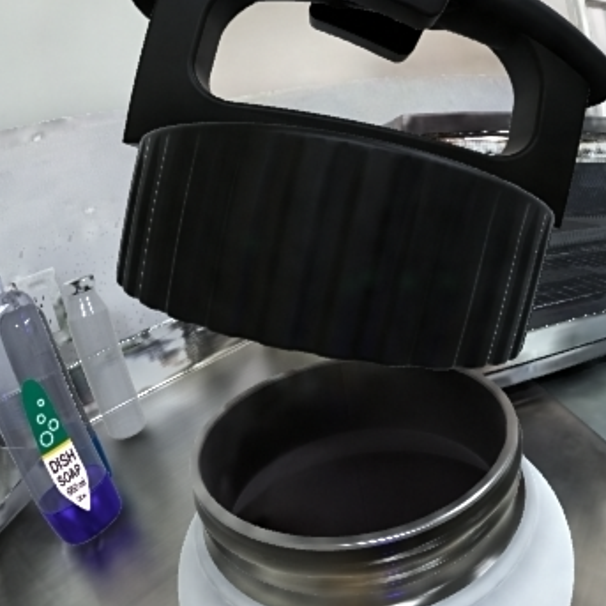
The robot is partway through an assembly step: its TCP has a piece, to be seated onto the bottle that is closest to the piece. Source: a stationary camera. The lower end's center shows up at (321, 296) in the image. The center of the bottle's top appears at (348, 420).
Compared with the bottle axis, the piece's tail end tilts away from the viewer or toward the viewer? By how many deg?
Away, 4°
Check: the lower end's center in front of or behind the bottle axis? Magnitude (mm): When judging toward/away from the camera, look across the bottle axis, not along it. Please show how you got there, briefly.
Lower end at (321, 296), bottle at (348, 420)
Gap along the axis ≈ 21.6 mm
Pushed straight on, it lands at (340, 404)
Its miss has a component of 16.4 px away from the viewer
Scale that way ≈ 2.73 px/mm
Offset = 16.4 / 2.73 = 6.0 mm
Answer: Behind, 6.0 mm
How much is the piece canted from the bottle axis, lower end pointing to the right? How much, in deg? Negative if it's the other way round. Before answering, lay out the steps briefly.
Lower end at (321, 296)
30 mm back along its center line: (356, 124)
If it were straight, that would be at (292, 121)
The difference has a component of 63.4 px to the right
At about 6.11 px/mm, that's 63.4 / 6.11 = 10.4 mm
Its tail end leans asin(10.4 / 30) = 20° that way, so its lower end points to the left
Answer: -20
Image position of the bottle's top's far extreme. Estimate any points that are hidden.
(336, 356)
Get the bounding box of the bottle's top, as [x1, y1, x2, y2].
[188, 352, 517, 547]
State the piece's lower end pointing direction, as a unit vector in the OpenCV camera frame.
[-0.20, 0.94, 0.27]
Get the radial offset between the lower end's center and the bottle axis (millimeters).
6.1 mm
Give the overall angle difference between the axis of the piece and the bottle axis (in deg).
21°
